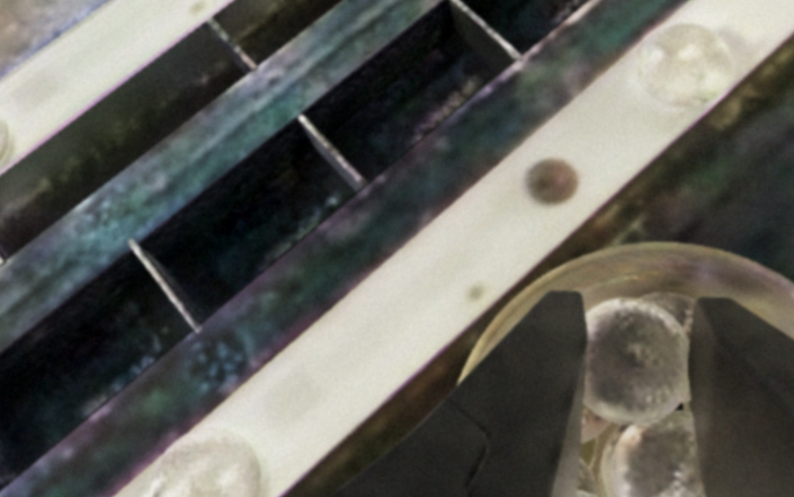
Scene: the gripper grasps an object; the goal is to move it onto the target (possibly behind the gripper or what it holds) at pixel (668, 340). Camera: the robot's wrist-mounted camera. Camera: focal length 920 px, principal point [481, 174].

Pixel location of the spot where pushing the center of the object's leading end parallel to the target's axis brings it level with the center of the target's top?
[625, 375]
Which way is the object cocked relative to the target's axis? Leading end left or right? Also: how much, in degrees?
Left, 4°
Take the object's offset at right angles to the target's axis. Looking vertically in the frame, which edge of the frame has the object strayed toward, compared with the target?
The bottom edge
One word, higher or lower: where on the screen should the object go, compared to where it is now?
higher
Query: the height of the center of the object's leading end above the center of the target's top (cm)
0.85 cm
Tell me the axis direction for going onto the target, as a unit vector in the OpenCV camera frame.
[0.09, 0.41, 0.91]
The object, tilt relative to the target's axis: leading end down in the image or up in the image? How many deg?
Up, 4°
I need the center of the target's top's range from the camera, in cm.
12.9 cm
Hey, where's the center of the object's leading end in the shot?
[628, 361]
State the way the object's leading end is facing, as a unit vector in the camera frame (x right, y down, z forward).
[0.02, 0.36, 0.93]
